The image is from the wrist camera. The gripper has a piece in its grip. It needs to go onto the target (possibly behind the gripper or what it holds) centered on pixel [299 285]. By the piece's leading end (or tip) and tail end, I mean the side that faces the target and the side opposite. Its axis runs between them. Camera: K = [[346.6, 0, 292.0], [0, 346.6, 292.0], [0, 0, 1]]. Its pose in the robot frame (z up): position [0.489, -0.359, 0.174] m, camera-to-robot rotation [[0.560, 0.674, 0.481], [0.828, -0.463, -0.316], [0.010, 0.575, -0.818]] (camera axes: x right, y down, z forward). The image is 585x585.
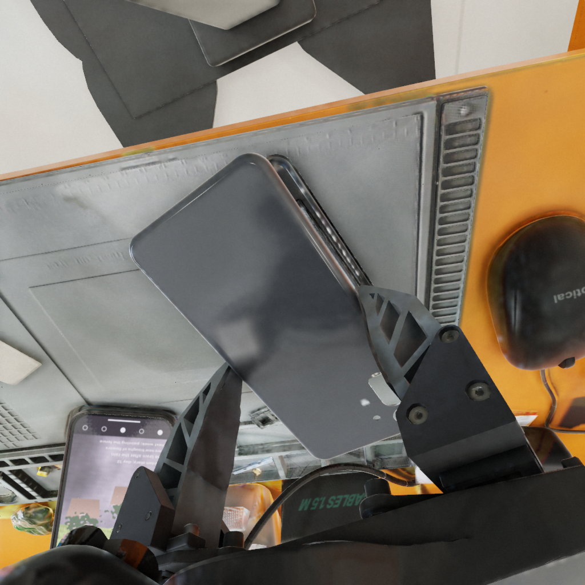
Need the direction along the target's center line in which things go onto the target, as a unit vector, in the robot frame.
[0.00, 0.00, -1.00]
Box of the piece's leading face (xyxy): [125, 140, 437, 455]
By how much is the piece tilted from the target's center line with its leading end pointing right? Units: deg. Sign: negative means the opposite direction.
5.1
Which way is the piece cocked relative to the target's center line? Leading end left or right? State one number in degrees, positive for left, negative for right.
-5.1
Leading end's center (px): (295, 335)
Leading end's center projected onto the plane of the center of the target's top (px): (294, 295)
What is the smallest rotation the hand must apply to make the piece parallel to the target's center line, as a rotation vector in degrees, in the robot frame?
[0, 9, 0]
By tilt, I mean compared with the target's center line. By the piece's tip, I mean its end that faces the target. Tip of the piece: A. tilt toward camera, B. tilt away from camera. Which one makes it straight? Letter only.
A
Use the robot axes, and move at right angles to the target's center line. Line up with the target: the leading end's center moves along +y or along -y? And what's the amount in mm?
6.3 mm +y
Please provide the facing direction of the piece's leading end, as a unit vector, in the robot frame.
[0.16, 0.01, -0.99]
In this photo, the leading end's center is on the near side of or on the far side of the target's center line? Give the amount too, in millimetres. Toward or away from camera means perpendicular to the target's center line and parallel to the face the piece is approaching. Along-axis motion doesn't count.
7.4 mm to the far side
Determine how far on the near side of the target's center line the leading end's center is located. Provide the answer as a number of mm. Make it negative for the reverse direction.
-7.4
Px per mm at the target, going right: 1.7
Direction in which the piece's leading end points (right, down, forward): [0.08, -0.47, 0.88]
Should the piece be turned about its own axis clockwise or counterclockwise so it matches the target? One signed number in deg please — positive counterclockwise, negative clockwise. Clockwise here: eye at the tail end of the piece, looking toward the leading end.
-0.4
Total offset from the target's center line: 7.9 mm
